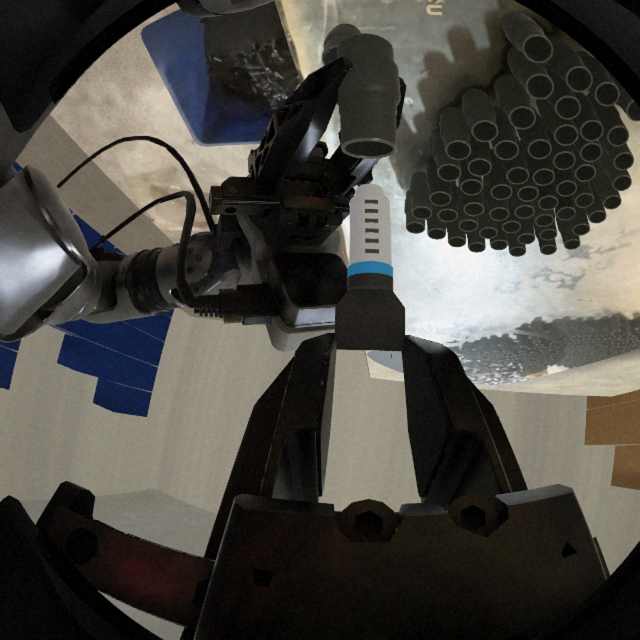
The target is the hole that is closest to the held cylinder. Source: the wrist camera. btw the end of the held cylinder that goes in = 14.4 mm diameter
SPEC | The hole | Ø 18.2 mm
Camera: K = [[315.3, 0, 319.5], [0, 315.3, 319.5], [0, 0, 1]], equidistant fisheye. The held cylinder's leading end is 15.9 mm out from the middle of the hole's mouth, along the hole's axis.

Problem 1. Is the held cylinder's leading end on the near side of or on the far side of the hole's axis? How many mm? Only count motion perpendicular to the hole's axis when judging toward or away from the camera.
1 mm to the far side
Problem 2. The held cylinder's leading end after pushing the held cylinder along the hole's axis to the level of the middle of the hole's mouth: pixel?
(368, 150)
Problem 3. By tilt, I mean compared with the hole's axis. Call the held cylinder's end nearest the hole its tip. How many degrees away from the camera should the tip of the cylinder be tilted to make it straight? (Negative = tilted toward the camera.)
-17°
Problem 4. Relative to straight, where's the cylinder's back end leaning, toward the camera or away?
It's leaning toward the camera.
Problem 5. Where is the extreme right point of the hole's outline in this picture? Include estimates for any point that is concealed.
(393, 150)
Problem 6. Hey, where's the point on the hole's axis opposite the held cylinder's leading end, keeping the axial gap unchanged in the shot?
(369, 190)
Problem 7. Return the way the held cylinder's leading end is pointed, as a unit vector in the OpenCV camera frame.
[0.04, -0.99, 0.11]
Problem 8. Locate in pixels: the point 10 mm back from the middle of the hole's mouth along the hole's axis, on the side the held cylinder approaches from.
(369, 174)
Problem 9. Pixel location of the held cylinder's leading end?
(369, 190)
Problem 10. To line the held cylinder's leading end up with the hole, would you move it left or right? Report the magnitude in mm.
0 mm
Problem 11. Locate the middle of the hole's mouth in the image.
(368, 150)
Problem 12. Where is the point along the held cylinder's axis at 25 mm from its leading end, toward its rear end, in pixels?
(370, 253)
